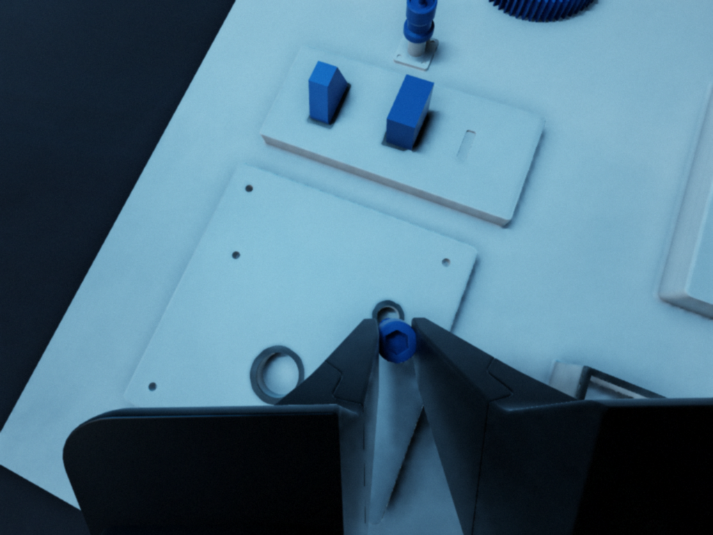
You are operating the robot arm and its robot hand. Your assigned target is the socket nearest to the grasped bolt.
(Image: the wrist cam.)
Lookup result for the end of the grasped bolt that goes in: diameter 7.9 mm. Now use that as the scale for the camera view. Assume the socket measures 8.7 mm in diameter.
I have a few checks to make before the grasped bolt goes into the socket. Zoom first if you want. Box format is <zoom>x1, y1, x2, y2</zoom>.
<zoom>340, 270, 440, 370</zoom>
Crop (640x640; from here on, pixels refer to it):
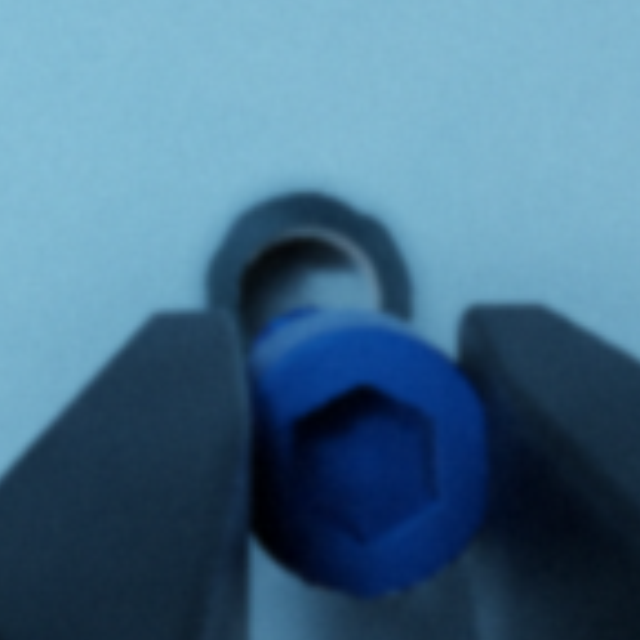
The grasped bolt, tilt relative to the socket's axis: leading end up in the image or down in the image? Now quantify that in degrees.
9° up
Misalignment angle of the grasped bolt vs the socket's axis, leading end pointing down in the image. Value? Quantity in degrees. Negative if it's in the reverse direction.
-9
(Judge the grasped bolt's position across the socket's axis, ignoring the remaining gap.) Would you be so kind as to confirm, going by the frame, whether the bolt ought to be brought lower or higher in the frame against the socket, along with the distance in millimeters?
Higher, 4.6 mm
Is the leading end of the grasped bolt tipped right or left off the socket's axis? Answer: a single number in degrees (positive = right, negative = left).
-3
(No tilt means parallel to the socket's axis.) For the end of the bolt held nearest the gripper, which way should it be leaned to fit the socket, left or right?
left
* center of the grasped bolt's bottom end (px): x=312, y=373
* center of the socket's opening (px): x=308, y=297
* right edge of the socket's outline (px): x=381, y=297
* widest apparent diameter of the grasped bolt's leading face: 136 px
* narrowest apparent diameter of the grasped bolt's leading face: 133 px
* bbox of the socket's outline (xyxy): [238, 225, 379, 370]
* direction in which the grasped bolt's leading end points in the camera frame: [0.01, 0.04, 1.00]
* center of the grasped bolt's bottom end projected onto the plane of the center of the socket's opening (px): x=310, y=374
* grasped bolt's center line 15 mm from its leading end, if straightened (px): x=319, y=371
